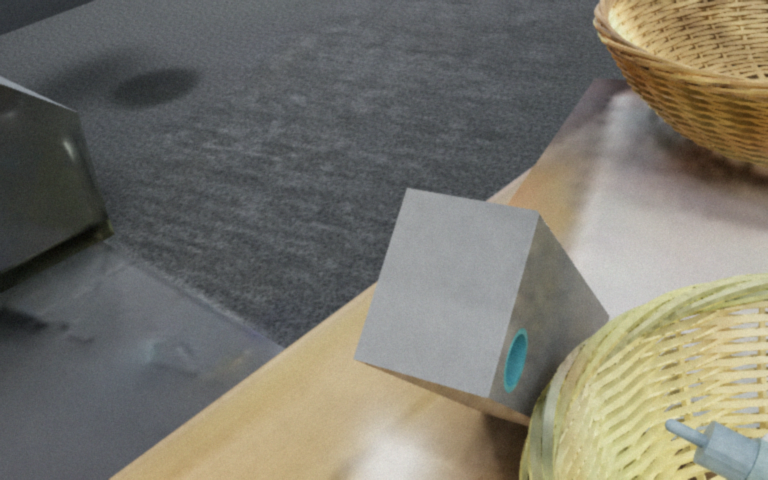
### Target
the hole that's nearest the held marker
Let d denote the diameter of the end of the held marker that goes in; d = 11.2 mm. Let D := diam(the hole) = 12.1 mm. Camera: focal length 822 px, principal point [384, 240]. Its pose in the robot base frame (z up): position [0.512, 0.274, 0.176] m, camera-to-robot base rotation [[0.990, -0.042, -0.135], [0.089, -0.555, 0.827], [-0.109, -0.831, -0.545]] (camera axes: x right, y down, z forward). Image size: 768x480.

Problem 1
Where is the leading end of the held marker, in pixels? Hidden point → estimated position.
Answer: [665, 422]

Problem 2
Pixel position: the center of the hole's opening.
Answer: [516, 360]

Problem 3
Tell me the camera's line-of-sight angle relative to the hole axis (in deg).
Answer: 74°

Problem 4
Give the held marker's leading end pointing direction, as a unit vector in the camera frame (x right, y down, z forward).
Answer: [-0.87, -0.43, 0.24]

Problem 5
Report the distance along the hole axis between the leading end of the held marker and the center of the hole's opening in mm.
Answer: 33.8 mm

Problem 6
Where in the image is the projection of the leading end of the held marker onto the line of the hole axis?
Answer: [671, 401]

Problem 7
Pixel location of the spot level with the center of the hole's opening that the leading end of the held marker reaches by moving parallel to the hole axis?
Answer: [507, 378]

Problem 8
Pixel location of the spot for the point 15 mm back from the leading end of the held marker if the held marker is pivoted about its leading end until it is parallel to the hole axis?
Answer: [745, 444]

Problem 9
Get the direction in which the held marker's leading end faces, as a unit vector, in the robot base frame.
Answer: [-0.88, 0.36, 0.32]

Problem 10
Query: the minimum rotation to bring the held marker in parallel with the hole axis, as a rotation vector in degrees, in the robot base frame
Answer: [-7, -17, -1]

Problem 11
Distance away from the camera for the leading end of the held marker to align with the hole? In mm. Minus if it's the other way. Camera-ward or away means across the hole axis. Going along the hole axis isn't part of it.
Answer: 3.0

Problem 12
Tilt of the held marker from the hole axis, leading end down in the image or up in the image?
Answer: up

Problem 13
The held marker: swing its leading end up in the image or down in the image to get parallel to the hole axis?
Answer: down

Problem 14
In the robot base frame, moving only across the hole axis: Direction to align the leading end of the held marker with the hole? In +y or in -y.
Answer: +y

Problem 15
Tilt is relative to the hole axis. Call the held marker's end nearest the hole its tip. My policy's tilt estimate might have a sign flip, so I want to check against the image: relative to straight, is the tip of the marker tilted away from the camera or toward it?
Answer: The tip is tilted toward the camera.

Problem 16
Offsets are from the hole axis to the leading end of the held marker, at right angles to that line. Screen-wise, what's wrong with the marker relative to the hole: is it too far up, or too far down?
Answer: It's too far down on the screen.

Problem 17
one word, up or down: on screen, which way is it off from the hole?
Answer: down

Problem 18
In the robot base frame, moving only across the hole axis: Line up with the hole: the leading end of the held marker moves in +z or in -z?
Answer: +z
